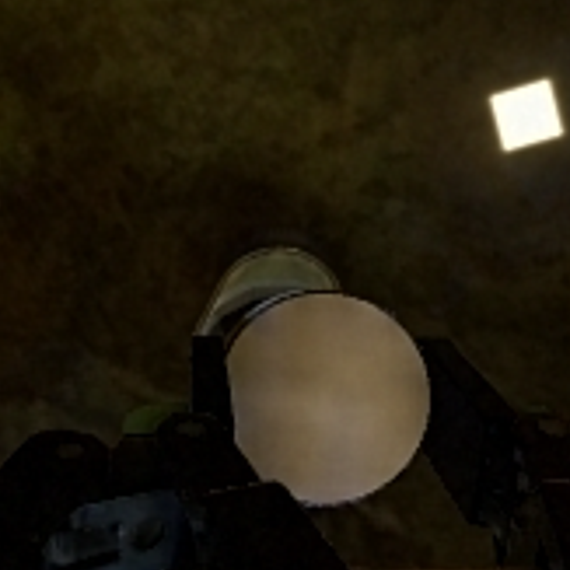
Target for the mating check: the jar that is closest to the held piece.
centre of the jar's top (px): [273, 375]
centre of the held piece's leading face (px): [313, 391]
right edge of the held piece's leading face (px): [417, 385]
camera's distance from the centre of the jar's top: 17.7 cm
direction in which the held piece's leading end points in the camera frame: [0.00, 0.09, 1.00]
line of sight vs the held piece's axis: 10.9°
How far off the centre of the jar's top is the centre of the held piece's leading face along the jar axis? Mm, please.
Can't tell exactly from this far: probably 0 to 16 mm. A closer look would help.
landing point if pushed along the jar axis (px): [312, 381]
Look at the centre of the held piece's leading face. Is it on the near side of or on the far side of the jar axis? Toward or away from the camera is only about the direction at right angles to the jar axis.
far side
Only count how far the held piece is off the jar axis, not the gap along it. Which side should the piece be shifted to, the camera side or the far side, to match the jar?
The camera side, 2 mm.
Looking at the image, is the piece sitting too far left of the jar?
No
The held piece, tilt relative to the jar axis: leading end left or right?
left
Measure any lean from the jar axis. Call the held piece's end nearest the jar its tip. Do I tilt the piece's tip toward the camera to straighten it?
Yes.
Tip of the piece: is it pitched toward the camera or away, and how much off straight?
Away, 11.4°
